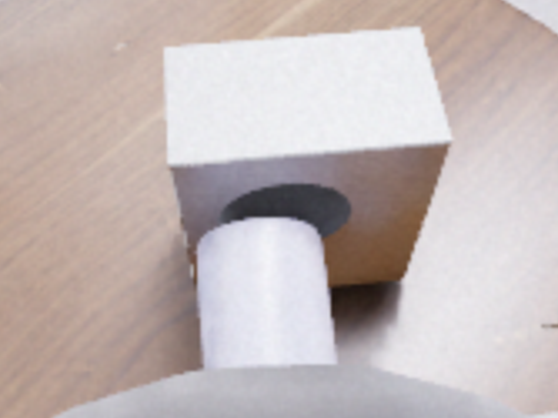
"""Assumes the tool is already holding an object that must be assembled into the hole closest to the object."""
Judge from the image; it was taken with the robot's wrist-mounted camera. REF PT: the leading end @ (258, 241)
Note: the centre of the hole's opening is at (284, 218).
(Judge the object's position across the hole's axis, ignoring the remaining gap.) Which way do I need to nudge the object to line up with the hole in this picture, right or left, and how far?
Right, 8.2 mm
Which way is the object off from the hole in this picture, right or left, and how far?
Left, 8.2 mm
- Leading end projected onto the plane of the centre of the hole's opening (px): (257, 228)
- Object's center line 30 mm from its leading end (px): (267, 342)
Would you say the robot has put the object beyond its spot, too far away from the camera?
Yes
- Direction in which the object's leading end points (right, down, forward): [-0.09, -0.90, 0.42]
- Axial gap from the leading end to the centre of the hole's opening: 4.2 mm
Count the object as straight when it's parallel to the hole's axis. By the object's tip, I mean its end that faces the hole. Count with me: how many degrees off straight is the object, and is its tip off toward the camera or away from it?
5 degrees, toward the camera.
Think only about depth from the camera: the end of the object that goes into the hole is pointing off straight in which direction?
Toward the camera
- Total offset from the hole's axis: 9.1 mm
